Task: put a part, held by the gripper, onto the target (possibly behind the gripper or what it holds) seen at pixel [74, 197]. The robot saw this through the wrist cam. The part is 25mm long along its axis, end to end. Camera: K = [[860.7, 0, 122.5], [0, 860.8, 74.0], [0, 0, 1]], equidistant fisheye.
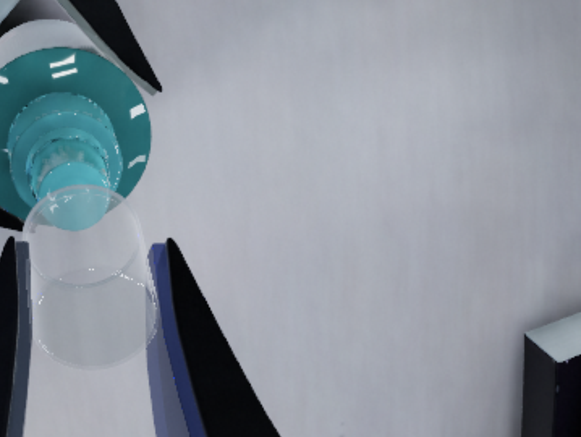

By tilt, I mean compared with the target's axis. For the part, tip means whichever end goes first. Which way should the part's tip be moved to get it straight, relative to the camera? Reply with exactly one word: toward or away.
away

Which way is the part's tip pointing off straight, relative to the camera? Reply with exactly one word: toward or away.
toward
